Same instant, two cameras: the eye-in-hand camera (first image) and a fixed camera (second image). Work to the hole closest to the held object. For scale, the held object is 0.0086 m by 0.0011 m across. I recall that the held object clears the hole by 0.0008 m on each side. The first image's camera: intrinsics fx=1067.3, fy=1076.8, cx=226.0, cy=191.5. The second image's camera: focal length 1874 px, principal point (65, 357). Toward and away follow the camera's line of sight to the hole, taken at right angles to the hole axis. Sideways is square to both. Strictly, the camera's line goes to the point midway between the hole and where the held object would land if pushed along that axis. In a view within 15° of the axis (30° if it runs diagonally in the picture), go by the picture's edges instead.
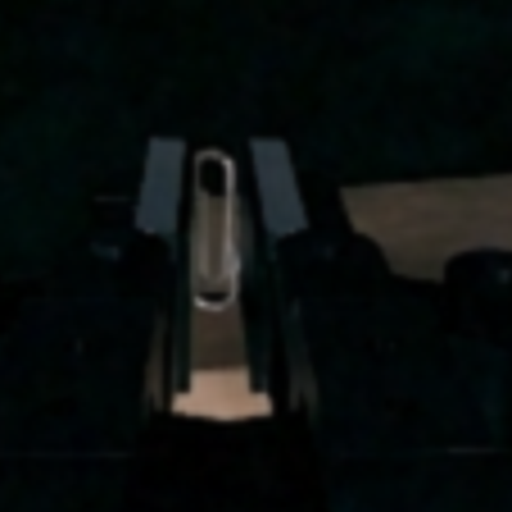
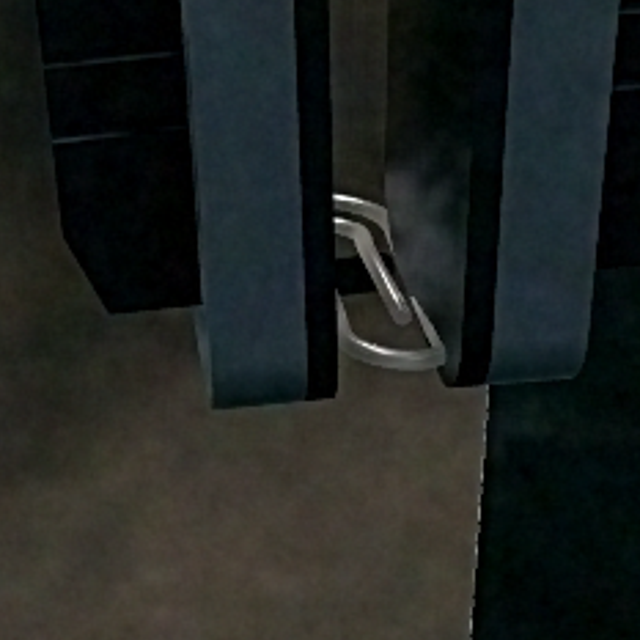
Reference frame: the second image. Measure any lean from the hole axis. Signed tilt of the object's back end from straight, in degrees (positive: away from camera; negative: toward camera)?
-13°

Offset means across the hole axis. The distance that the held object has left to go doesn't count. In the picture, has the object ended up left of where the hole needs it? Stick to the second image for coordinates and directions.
No

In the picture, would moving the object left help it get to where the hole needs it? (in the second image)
Yes

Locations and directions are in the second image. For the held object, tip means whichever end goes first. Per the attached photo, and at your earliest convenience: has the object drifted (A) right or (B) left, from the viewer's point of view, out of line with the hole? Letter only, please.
A

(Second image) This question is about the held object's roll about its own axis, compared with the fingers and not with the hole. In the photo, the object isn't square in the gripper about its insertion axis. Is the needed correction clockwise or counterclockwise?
Counterclockwise

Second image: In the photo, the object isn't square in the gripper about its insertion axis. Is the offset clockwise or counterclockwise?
Clockwise

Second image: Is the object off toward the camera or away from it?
toward

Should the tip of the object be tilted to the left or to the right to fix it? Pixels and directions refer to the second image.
The tip should be tilted to the left.

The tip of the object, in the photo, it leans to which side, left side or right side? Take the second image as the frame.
right

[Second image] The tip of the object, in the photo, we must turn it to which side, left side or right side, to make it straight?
left

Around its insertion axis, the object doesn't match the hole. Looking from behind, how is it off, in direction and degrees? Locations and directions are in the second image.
Clockwise by 10°

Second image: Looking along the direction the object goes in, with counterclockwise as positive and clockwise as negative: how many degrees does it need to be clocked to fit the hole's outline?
10°

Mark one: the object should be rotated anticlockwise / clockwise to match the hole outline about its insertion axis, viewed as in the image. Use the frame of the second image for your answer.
anticlockwise
